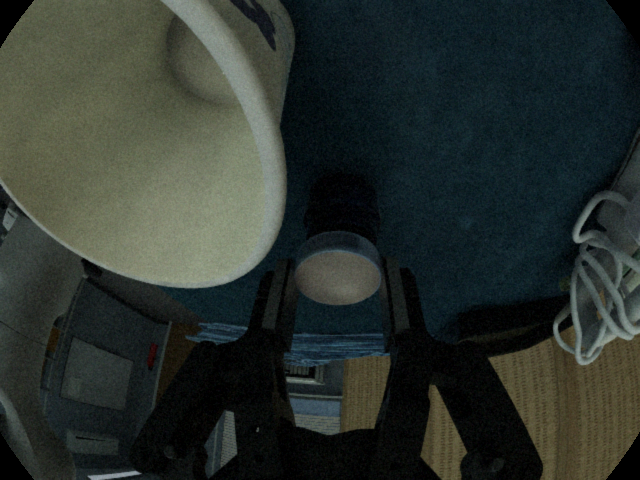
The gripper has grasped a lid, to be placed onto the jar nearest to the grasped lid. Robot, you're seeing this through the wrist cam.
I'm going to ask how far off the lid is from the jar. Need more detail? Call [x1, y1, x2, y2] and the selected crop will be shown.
[240, 180, 390, 330]
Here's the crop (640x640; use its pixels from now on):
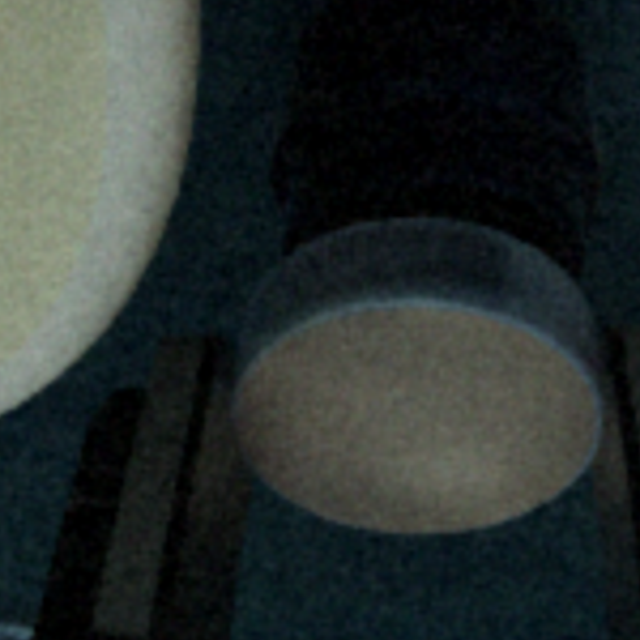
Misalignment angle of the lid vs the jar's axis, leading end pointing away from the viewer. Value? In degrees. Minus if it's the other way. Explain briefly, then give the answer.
If it were straight, the lid would be seen about 60° from end-on
It's seen about 48° from end-on
Its tail end leans 60 - 48 = 12° toward the viewer, so its leading end points away from the viewer
So: 12
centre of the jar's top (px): (433, 267)
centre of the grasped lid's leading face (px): (418, 350)
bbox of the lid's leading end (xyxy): [242, 216, 594, 457]
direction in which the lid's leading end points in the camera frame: [0.06, -0.68, 0.73]
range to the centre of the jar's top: 13.0 cm
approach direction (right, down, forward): [0.06, -0.82, 0.57]
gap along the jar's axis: 11.4 mm
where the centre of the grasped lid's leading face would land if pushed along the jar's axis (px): (420, 267)
